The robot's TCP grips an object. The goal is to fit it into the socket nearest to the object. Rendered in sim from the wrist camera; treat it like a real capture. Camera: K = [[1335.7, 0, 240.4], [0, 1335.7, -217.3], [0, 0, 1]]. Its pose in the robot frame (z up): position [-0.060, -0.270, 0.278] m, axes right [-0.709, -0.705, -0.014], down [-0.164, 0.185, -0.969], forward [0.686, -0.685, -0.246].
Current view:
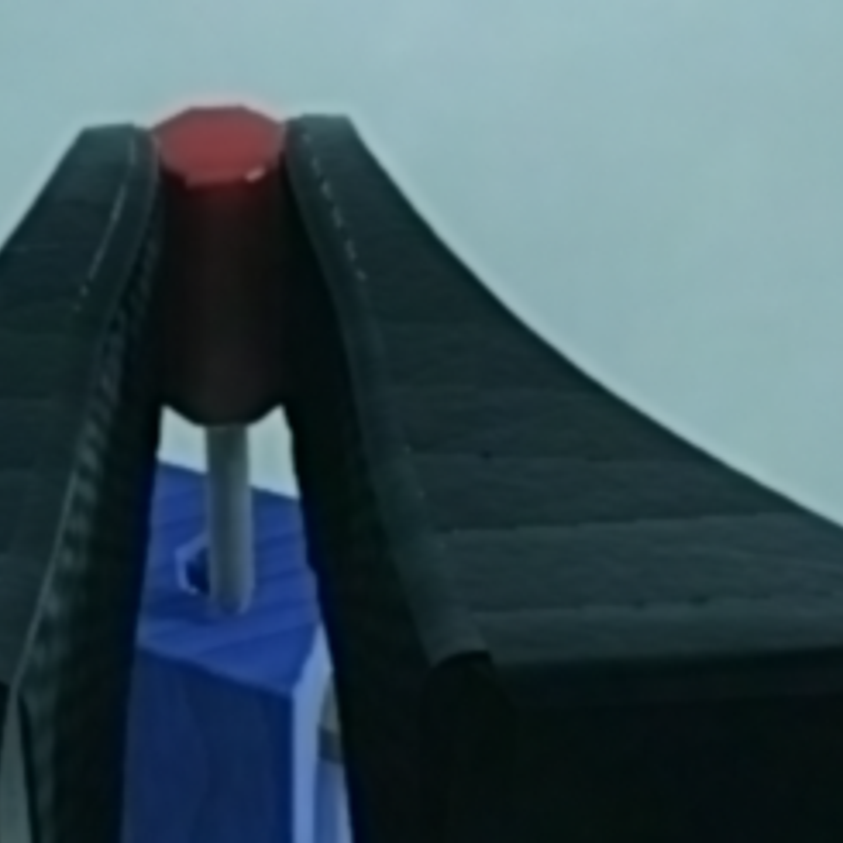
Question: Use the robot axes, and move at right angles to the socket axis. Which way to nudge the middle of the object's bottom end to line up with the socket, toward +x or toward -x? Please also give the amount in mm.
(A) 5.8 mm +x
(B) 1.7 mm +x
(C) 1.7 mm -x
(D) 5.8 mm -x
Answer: A
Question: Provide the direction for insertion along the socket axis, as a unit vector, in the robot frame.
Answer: [0.00, 0.00, -1.00]
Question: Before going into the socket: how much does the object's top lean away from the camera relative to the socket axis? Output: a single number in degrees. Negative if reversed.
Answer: +1
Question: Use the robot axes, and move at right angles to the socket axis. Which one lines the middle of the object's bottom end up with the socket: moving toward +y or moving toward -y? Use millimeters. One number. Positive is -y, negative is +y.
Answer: +3.3
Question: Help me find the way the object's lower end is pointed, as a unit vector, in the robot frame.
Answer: [-0.02, 0.00, -1.00]
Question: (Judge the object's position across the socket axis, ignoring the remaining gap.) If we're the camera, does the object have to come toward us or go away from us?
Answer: away from us
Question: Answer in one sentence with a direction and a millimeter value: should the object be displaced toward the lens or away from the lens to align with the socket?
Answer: It should be displaced 6.5 mm away from the lens.
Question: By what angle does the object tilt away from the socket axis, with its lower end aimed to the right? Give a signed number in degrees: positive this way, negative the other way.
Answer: +1
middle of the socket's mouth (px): (214, 563)
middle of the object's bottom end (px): (232, 608)
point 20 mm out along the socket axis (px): (210, 386)
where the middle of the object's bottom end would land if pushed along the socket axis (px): (232, 619)
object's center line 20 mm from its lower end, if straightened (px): (228, 424)
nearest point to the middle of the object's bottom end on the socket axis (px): (214, 552)
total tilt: 1°
